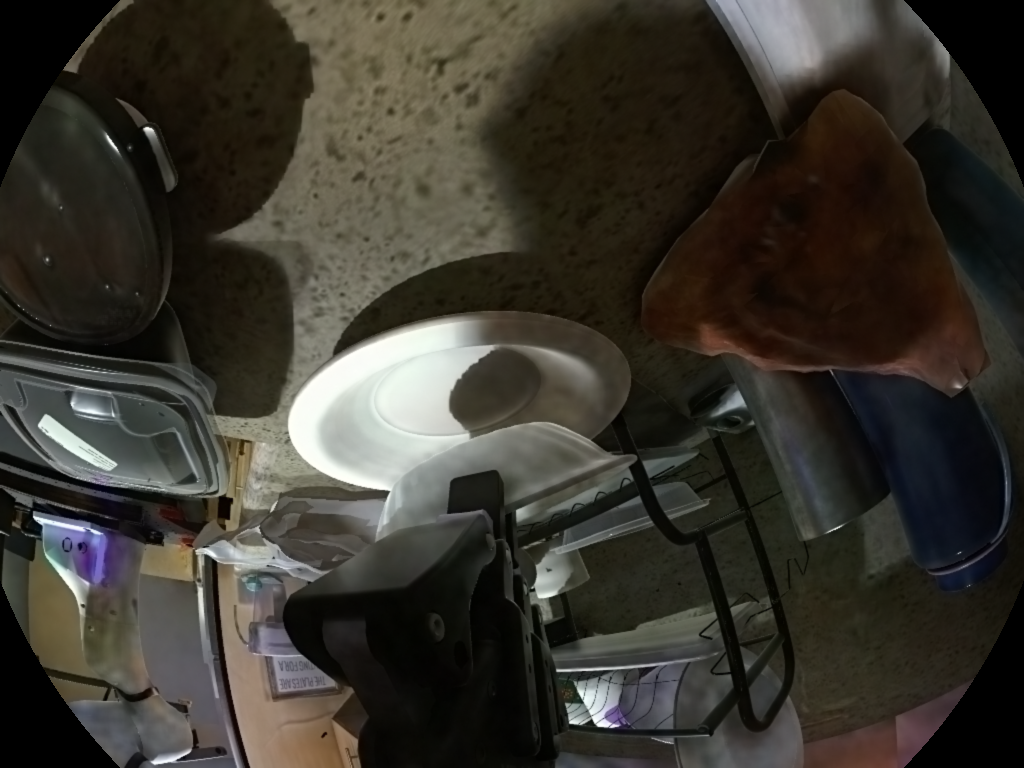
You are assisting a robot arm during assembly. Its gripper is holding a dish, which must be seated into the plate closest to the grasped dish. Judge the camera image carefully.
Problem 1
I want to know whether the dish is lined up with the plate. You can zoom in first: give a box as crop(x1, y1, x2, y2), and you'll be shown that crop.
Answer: crop(150, 170, 680, 700)
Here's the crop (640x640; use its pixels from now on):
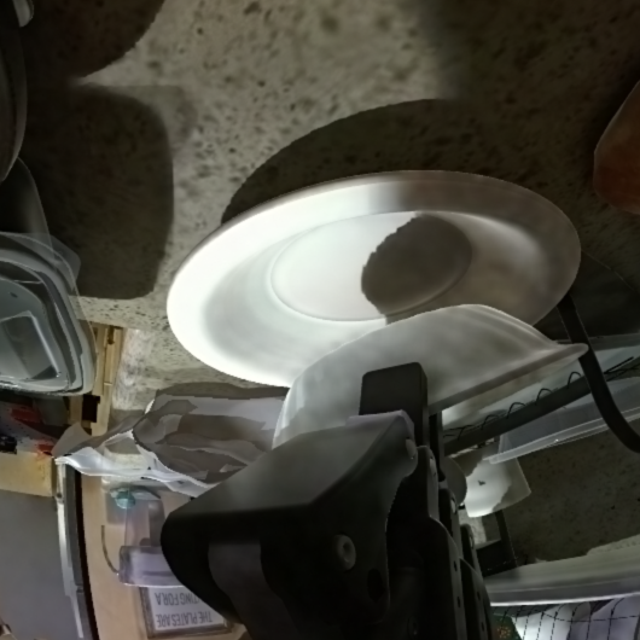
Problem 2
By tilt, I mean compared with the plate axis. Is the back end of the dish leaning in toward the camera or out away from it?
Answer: away
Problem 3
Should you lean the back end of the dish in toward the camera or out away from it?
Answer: toward
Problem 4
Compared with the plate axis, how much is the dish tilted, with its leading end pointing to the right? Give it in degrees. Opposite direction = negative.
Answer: -11
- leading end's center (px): (392, 350)
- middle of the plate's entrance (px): (381, 326)
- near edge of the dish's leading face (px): (390, 320)
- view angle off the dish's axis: 77°
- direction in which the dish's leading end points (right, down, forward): [-0.39, -0.85, 0.36]
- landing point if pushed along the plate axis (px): (386, 323)
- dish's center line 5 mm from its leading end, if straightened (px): (393, 359)
